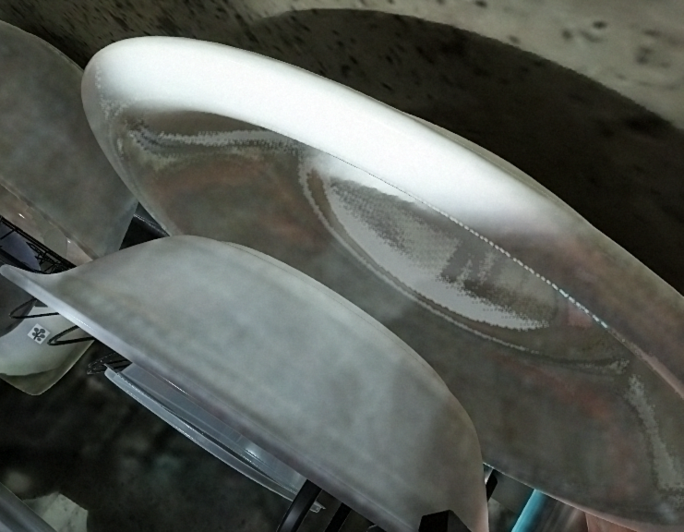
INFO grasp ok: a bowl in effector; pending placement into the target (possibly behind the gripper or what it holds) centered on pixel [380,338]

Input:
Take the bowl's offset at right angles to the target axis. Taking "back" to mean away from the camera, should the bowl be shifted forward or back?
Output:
forward
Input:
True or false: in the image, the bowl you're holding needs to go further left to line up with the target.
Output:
False
